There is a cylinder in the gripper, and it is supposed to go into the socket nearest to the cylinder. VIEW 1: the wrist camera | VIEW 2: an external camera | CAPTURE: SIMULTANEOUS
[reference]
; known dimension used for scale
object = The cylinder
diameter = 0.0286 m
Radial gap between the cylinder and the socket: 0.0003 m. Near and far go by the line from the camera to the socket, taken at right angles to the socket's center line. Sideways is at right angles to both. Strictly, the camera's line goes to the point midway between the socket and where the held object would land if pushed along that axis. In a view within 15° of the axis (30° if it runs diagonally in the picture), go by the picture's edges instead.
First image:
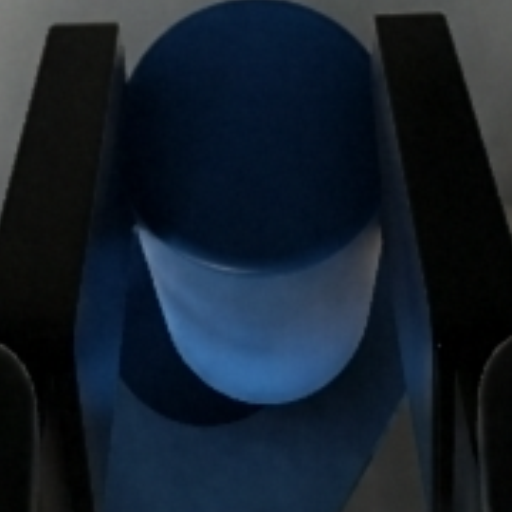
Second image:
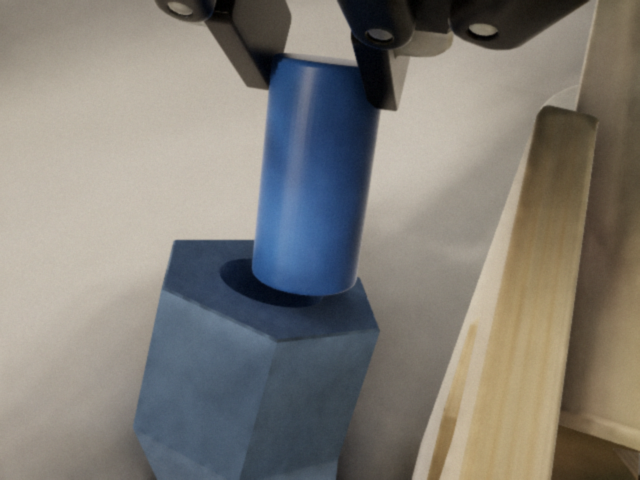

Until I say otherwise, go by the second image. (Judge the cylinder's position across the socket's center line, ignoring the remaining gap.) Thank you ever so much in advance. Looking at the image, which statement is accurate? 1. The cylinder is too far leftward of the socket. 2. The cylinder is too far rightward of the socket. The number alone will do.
2
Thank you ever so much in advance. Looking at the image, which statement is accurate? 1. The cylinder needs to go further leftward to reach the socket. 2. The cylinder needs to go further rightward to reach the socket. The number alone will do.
1
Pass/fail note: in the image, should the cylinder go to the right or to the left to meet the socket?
To the left
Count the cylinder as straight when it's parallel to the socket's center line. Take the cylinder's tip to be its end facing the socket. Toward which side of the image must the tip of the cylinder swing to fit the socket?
Left
